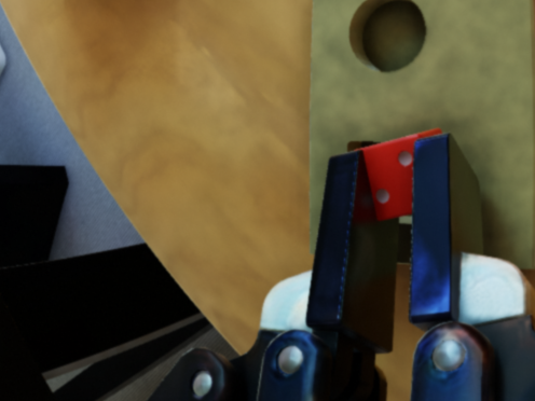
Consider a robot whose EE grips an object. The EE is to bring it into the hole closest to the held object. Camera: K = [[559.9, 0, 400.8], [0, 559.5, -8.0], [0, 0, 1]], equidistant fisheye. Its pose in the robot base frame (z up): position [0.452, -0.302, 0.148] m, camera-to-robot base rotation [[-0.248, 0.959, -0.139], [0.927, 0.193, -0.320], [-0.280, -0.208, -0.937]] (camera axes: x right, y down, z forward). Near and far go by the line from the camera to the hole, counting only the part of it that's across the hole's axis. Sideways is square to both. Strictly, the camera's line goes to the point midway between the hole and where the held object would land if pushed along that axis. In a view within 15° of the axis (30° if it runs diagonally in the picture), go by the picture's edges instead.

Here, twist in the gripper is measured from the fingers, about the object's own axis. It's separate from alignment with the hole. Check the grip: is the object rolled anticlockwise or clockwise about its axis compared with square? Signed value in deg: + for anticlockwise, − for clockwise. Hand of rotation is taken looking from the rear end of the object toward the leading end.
+3
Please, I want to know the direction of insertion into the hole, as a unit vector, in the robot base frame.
[0.00, 0.00, -1.00]
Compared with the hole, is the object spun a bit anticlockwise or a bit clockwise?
anticlockwise
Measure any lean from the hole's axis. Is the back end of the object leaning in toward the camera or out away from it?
away
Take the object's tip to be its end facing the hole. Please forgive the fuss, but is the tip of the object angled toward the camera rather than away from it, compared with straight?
Yes
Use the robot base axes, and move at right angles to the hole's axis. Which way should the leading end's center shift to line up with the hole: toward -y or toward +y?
-y
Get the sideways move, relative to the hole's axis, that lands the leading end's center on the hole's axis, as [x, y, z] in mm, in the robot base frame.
[5.8, -7.1, 0.0]
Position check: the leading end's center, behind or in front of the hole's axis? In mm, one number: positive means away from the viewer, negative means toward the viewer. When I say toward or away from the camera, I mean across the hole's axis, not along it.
-9
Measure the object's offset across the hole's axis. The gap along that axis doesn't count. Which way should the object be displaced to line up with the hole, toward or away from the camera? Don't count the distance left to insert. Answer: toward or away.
away
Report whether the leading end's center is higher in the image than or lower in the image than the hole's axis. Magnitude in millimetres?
0 mm
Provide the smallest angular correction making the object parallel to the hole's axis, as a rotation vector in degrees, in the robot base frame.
[-3, -4, 0]
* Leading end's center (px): [418, 168]
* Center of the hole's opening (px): [385, 182]
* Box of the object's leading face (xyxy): [378, 126, 460, 208]
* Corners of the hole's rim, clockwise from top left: [347, 140], [425, 142], [425, 224], [347, 219]
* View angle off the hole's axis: 19 degrees
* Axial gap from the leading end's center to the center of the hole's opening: 2 mm
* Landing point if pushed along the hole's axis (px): [420, 167]
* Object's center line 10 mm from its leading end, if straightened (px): [406, 172]
